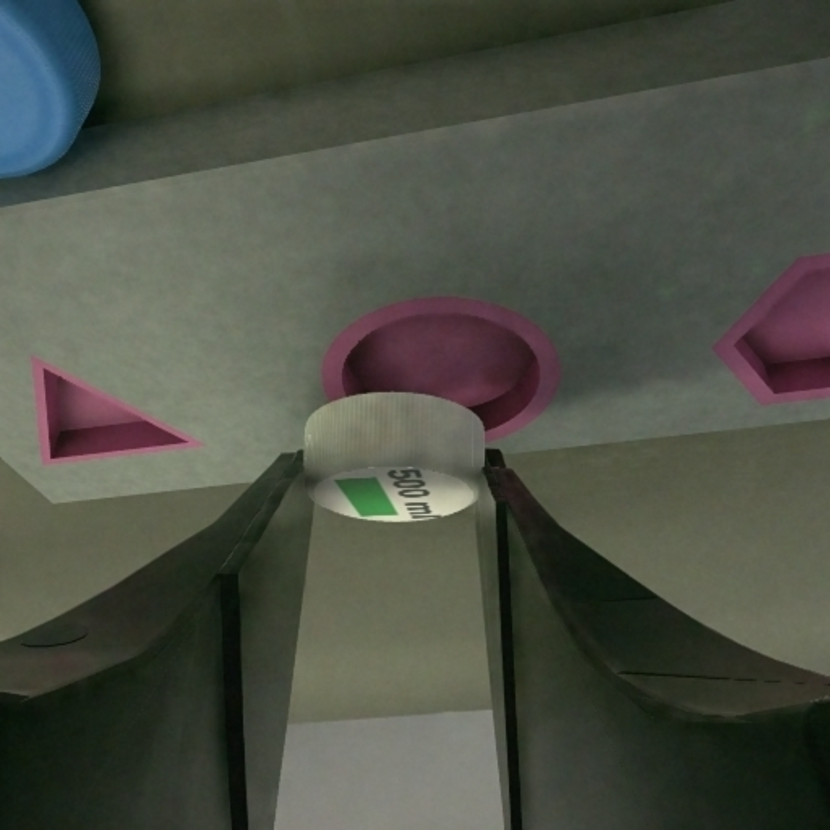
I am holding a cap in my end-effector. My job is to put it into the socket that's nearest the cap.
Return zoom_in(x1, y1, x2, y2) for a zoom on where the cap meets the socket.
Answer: zoom_in(210, 240, 670, 700)
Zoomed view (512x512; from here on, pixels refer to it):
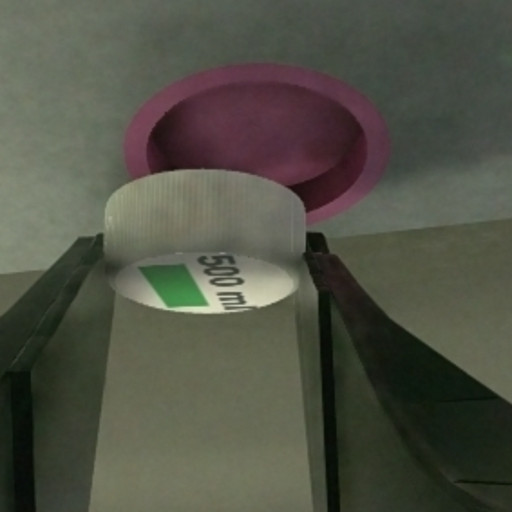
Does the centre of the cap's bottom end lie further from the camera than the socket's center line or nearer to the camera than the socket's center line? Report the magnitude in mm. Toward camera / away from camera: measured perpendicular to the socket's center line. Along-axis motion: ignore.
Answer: Further, 2 mm
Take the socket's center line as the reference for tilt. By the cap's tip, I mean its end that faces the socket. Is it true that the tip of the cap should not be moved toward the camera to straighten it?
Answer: Yes
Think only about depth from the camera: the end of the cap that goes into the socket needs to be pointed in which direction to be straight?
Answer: Away from the camera
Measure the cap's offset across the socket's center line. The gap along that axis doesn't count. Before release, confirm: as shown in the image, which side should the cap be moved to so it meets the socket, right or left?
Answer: Right
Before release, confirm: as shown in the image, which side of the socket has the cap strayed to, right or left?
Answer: Left
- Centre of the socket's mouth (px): (256, 158)
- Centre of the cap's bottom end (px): (205, 214)
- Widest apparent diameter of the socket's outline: 222 px
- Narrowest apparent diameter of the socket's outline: 139 px
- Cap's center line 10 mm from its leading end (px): (204, 271)
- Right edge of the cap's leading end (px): (305, 214)
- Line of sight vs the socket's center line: 50.9°
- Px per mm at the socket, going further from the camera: 3.7
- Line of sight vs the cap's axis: 65.6°
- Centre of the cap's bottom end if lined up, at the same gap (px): (257, 206)
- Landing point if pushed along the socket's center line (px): (206, 166)
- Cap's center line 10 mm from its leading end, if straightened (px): (204, 266)
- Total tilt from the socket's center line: 11.0°
